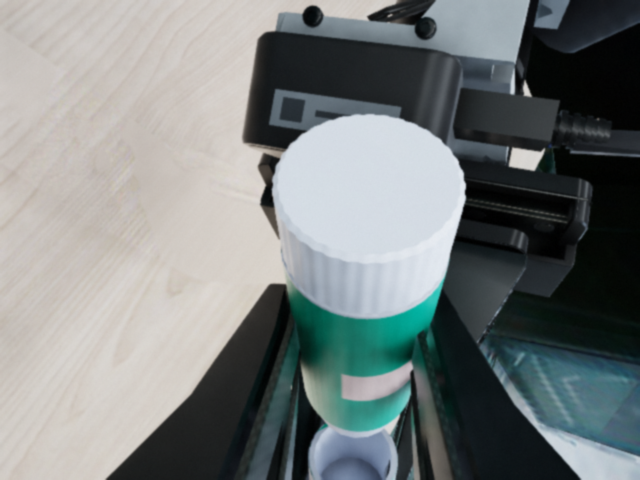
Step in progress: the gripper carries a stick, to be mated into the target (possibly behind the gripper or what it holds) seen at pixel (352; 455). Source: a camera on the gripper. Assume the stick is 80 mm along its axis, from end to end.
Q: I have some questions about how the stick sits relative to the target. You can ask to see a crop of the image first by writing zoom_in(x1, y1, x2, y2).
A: zoom_in(200, 100, 580, 480)
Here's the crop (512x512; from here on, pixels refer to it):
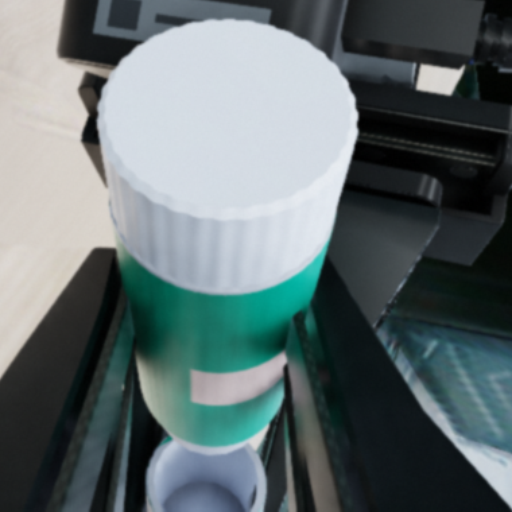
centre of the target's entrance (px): [205, 479]
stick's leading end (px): [211, 397]
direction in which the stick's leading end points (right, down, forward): [0.04, 0.56, 0.83]
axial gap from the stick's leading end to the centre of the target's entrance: 29.5 mm
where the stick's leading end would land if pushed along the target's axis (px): [207, 466]
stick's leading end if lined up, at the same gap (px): [209, 412]
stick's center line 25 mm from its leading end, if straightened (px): [215, 319]
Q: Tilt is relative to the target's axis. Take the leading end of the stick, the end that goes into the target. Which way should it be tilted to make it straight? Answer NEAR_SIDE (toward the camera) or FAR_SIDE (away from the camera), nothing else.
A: NEAR_SIDE
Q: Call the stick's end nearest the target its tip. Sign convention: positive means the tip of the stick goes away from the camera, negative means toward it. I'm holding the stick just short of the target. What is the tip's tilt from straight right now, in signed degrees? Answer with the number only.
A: 9
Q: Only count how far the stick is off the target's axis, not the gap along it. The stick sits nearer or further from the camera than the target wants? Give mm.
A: Further, 2.8 mm.
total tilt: 9°
